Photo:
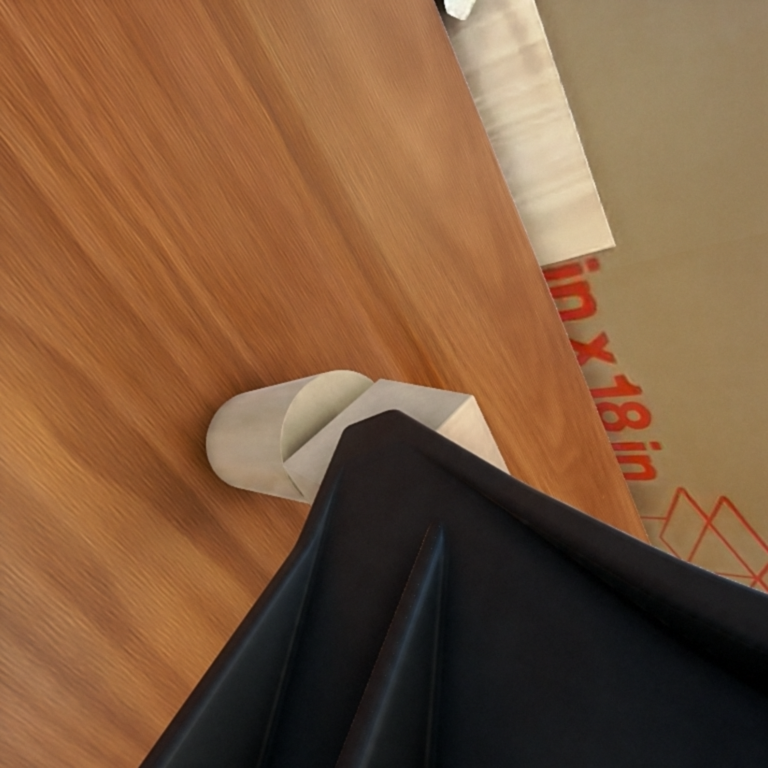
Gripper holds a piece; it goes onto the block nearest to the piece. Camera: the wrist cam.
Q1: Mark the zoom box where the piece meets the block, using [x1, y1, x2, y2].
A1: [200, 330, 570, 700]
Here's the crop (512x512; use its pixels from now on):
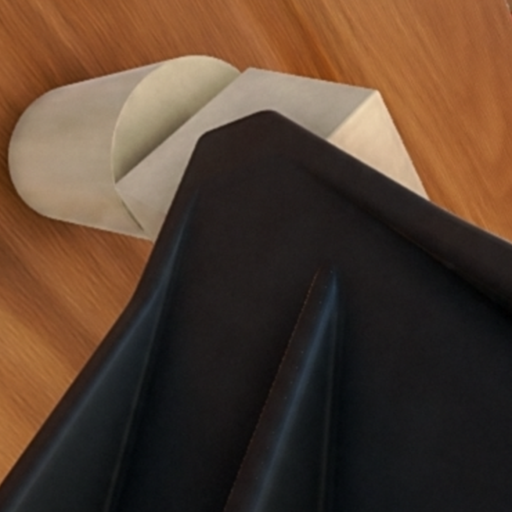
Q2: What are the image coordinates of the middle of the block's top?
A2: [197, 150]
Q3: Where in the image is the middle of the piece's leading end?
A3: [228, 194]
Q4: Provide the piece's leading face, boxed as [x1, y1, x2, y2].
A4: [111, 64, 323, 322]
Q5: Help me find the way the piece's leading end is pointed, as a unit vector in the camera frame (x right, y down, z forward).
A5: [-0.60, -0.13, 0.79]
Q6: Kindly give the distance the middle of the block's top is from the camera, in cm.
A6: 12.8 cm
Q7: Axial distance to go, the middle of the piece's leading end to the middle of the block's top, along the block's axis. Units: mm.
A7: 7.5 mm
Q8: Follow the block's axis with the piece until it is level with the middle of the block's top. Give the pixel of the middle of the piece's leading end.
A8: [201, 186]
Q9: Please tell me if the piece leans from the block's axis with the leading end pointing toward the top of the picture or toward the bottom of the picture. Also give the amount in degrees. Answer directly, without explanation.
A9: 5.3 degrees up
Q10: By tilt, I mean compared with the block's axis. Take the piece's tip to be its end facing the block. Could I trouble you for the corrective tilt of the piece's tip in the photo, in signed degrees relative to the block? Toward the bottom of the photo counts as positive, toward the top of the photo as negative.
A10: +5.3°
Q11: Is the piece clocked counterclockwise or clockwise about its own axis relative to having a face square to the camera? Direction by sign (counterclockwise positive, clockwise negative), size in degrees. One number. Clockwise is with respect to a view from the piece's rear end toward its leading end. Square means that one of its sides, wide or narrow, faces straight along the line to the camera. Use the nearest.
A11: -28.1
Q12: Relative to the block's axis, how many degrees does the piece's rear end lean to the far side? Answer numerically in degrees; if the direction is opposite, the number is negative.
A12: -1.1
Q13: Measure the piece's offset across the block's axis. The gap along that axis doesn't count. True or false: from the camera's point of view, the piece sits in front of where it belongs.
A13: False
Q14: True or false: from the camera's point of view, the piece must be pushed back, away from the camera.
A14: False
